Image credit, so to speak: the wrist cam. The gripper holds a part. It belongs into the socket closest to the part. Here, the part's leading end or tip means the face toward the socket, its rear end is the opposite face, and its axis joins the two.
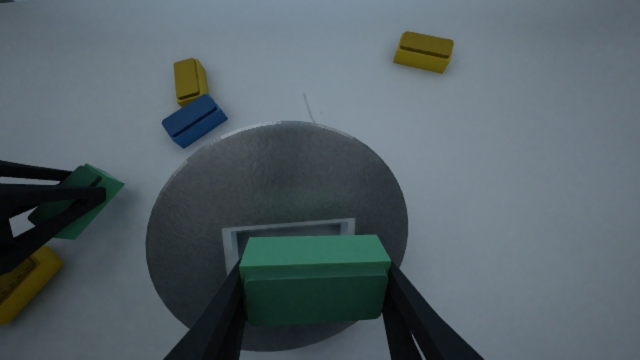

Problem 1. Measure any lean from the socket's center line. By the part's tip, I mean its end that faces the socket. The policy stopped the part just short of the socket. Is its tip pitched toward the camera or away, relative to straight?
Its tip is pitched toward the camera.
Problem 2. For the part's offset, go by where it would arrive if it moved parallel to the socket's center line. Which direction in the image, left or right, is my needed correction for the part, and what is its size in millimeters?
Left, 10.3 mm
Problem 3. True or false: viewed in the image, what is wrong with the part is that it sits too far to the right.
True
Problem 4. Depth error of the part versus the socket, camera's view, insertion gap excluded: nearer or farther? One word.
nearer
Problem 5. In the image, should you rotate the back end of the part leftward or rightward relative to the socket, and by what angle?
Rightward, 7°
